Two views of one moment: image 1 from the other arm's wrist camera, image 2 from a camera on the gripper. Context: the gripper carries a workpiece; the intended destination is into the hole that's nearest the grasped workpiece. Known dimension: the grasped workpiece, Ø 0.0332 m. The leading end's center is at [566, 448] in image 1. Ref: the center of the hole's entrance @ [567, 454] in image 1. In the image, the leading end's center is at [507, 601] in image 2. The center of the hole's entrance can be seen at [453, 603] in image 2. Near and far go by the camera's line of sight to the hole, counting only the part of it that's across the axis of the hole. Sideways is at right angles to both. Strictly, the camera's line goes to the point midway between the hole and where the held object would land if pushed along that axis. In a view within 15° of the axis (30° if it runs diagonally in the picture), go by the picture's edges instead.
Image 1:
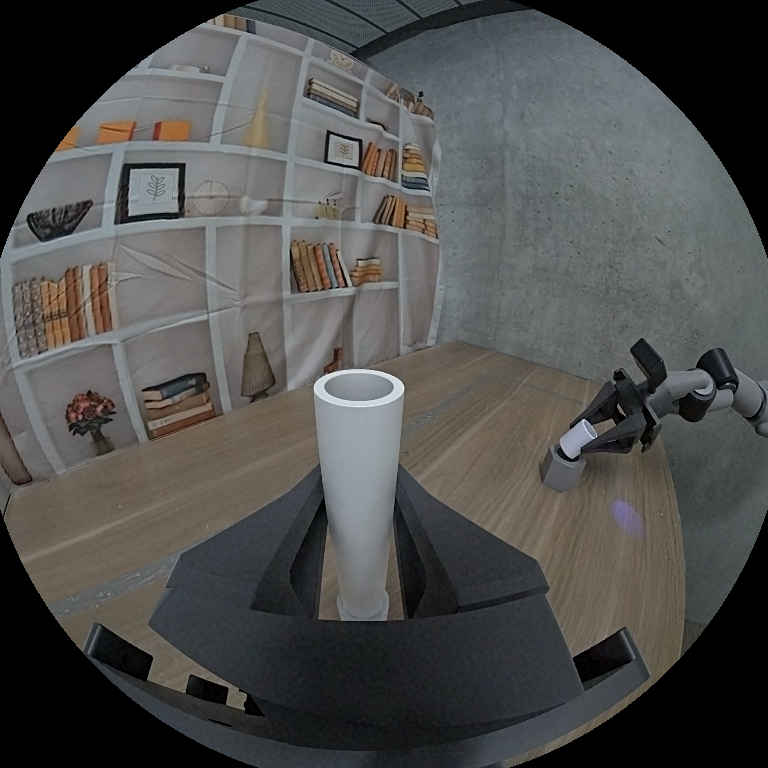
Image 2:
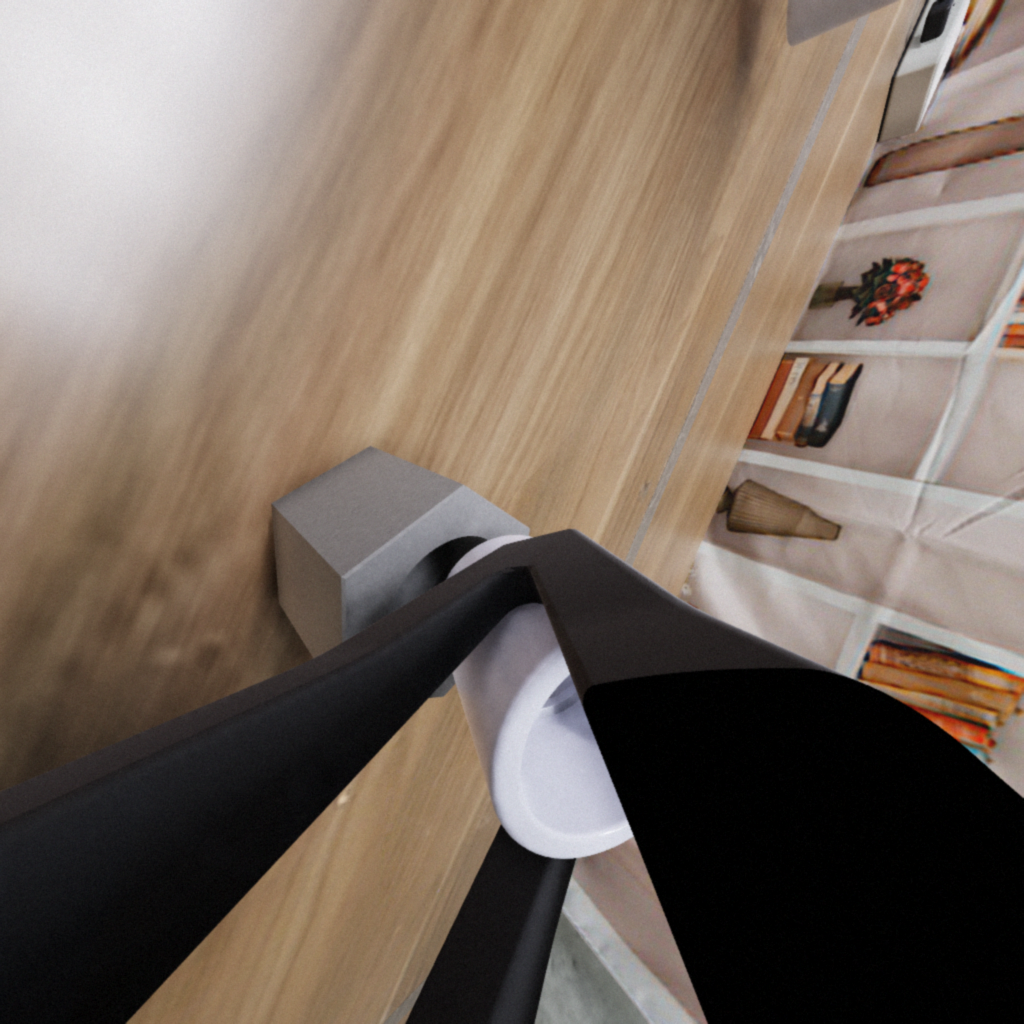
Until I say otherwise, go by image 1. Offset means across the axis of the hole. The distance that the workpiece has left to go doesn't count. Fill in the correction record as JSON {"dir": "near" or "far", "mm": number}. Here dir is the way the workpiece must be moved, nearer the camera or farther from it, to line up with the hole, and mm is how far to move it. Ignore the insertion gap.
{"dir": "far", "mm": 7}
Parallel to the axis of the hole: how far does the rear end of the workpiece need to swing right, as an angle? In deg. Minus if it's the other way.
-29
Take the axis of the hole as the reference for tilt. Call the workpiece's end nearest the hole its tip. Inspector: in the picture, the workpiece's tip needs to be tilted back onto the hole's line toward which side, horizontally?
Right
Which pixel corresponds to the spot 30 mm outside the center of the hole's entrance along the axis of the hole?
[575, 435]
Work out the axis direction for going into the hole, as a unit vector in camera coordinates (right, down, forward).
[-0.04, 0.92, 0.40]
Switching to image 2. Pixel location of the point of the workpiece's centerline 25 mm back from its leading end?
[556, 662]
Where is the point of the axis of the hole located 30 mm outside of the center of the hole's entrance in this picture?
[550, 678]
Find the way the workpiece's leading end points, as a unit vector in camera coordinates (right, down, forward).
[-0.34, -0.17, 0.93]
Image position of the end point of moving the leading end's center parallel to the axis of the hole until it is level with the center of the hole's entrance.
[477, 581]
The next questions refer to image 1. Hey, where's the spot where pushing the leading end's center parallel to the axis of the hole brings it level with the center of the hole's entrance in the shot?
[563, 455]
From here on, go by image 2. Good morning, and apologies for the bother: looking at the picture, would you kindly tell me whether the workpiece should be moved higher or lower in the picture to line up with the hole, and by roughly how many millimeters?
Lower, by 8 mm
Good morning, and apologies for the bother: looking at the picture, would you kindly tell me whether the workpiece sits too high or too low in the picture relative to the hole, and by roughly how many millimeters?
Too high, by 8 mm
